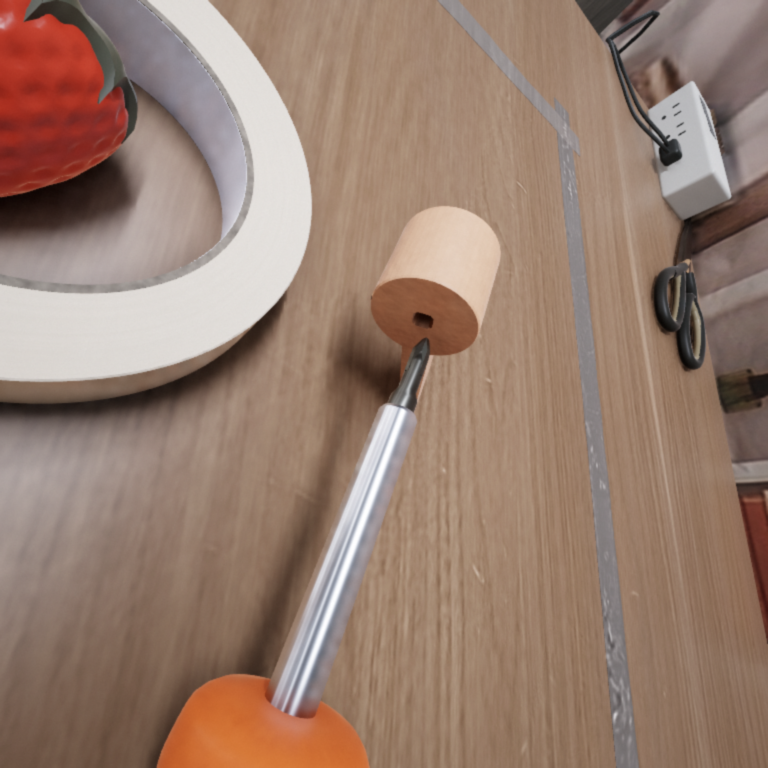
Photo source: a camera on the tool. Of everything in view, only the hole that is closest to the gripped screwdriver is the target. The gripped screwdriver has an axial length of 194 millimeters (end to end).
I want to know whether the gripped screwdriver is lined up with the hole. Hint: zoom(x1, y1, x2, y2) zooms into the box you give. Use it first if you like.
zoom(330, 270, 550, 490)
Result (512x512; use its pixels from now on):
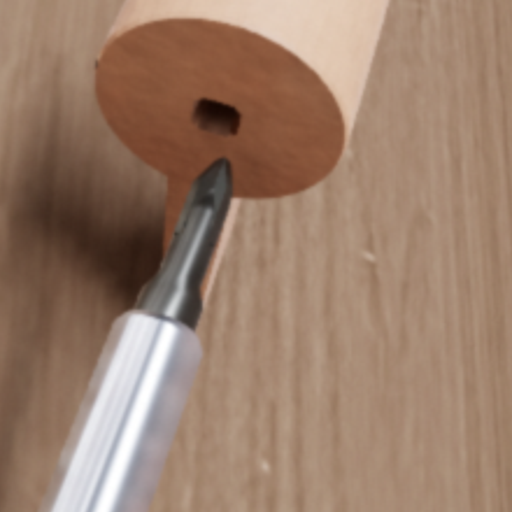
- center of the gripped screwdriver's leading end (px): (224, 160)
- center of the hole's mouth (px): (215, 118)
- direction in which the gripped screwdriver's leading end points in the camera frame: [0.35, -0.84, 0.41]
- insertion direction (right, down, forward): [0.33, -0.82, 0.47]
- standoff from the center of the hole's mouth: 7 mm
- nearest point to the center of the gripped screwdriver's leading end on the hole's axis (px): (195, 170)
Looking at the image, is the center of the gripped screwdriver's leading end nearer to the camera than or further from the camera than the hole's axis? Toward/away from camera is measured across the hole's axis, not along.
nearer
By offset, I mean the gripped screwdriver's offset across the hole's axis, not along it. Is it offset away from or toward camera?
Toward
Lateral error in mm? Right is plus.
2 mm
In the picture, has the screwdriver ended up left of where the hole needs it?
No
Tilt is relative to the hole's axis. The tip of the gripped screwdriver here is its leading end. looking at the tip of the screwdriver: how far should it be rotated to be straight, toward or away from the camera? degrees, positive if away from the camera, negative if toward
+4°
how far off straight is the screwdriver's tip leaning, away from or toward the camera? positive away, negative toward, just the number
-4°
